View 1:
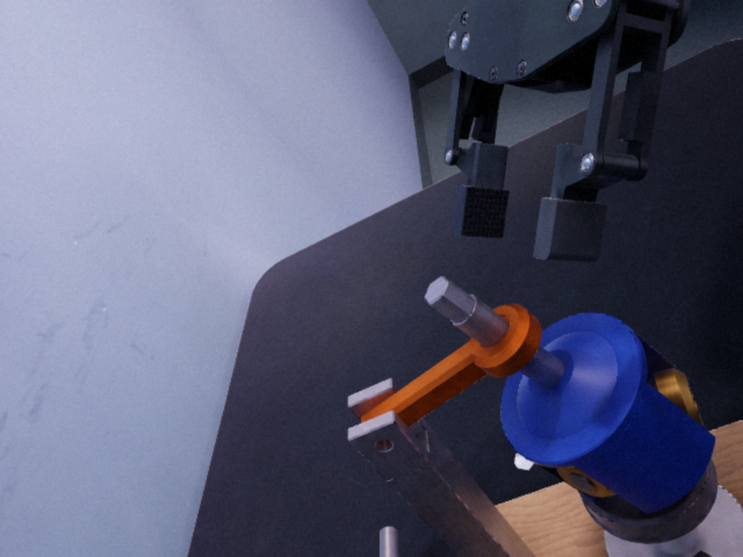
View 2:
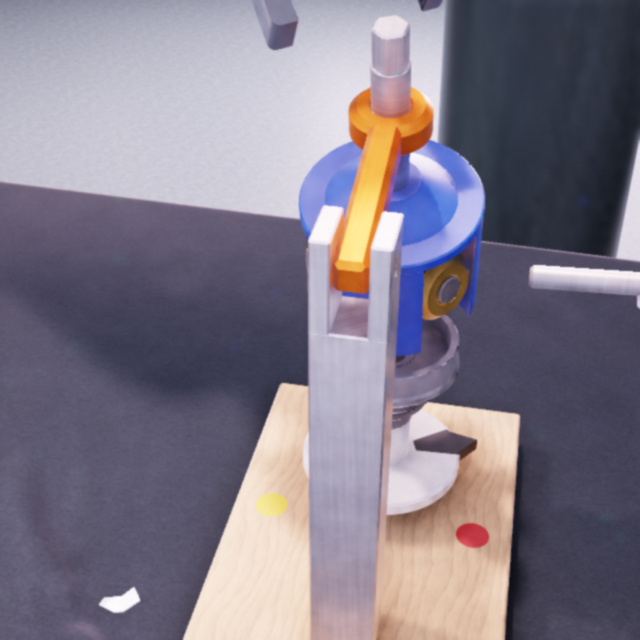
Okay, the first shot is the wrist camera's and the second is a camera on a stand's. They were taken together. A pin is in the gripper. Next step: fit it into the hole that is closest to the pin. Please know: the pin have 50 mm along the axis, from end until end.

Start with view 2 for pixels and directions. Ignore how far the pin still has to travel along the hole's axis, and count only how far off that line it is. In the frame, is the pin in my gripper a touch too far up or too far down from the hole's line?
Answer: up
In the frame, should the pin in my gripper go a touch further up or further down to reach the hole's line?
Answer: down
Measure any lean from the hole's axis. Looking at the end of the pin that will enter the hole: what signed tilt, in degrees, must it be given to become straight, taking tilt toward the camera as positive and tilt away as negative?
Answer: 1.6°
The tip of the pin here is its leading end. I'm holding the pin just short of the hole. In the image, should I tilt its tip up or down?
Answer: Up
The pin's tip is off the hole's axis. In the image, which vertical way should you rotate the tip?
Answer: Up
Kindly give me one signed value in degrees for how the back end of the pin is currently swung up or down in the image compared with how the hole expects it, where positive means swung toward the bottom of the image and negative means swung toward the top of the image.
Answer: -2.6°
